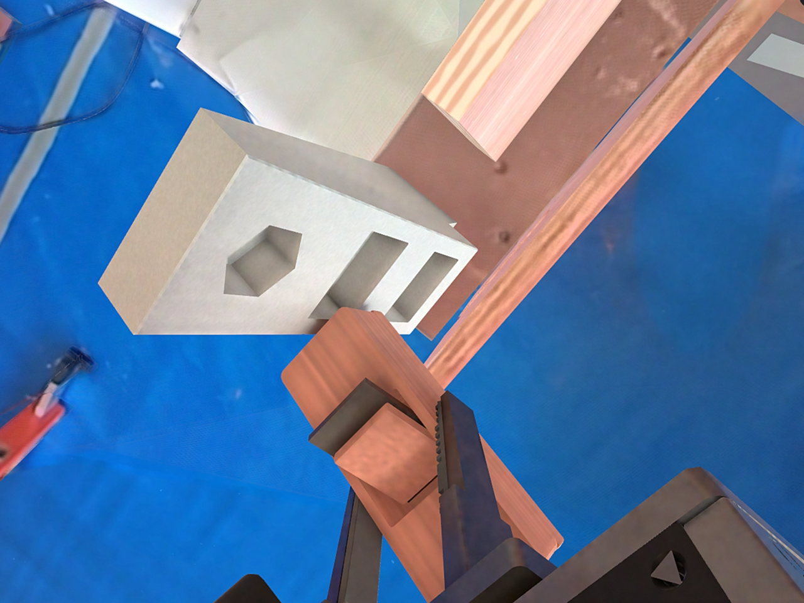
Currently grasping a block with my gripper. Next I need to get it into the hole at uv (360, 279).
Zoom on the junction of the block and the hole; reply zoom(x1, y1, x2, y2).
zoom(120, 130, 560, 570)
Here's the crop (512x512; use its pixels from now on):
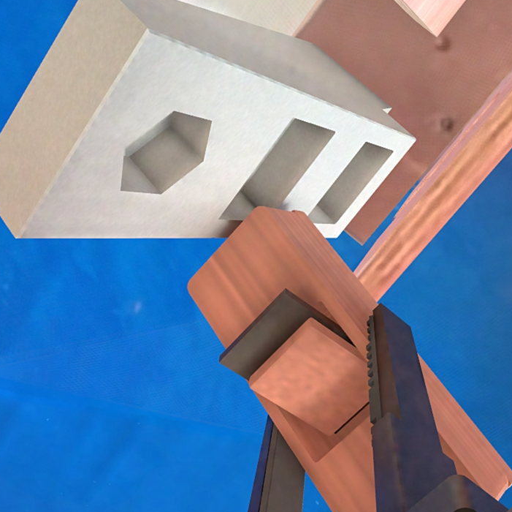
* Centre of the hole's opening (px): (279, 174)
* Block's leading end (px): (246, 246)
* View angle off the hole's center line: 62.8°
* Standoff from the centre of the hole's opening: 4.1 mm
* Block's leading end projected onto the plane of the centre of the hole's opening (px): (239, 238)
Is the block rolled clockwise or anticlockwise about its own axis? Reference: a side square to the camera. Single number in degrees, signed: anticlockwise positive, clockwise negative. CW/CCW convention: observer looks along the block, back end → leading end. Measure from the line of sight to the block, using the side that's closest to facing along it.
25.6
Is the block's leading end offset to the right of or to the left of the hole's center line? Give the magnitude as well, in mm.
Left, 24.8 mm
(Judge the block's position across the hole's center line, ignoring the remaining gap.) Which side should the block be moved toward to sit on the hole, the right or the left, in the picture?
right
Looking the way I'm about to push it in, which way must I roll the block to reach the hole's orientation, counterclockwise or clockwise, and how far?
Counterclockwise, 2.5°.
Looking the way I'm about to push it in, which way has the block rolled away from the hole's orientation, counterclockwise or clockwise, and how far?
Clockwise, 2.5°.
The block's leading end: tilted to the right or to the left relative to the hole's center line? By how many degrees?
Right, 4.9°
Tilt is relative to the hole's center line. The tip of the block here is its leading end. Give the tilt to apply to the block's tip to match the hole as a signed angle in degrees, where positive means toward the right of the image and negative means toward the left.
-4.9°
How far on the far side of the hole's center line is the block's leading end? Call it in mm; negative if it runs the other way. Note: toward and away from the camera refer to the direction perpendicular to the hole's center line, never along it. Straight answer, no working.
15.4
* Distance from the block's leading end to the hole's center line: 29.2 mm
